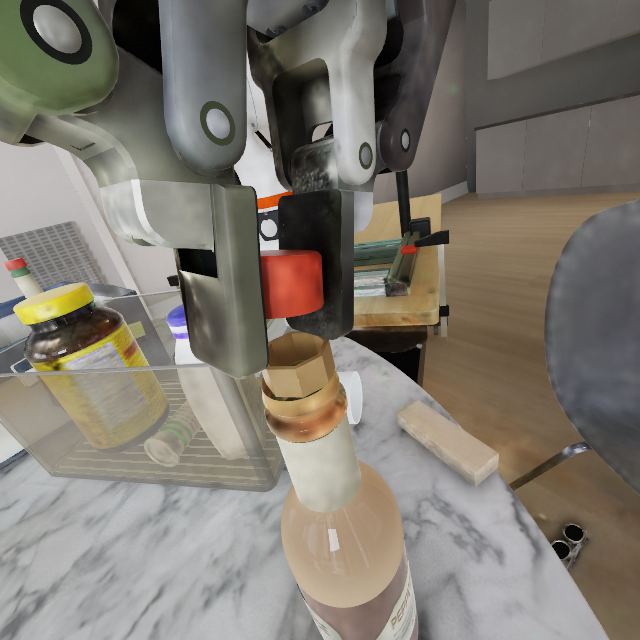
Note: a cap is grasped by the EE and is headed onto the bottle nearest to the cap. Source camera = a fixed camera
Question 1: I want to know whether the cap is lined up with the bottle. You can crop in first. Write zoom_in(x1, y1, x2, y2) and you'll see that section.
zoom_in(180, 220, 380, 420)
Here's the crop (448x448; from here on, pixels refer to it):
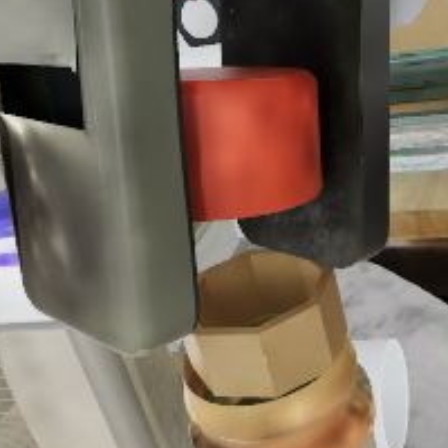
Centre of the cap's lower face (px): [215, 192]
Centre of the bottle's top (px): [253, 287]
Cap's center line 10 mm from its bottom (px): [210, 102]
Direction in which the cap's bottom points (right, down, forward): [0.02, 0.96, 0.27]
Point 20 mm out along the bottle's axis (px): [210, 143]
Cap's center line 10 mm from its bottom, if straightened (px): [190, 107]
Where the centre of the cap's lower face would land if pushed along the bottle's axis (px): [250, 308]
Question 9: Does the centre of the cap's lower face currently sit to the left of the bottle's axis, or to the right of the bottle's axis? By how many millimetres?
Left, 1.1 mm
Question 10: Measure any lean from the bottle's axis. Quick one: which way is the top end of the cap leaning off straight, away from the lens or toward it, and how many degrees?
Away from the lens, 9°
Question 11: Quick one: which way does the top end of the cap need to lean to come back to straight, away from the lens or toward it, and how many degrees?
Toward the lens, 9°
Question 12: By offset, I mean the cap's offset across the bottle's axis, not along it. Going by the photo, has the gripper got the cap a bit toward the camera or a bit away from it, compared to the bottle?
A bit toward the camera, 4.7 mm.
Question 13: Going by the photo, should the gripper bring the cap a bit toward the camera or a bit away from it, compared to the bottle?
A bit away from the camera, 4.7 mm.
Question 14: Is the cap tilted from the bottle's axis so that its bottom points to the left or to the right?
Left
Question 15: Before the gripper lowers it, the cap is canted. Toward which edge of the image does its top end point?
Right
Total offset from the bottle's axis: 4.8 mm
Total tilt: 16 degrees
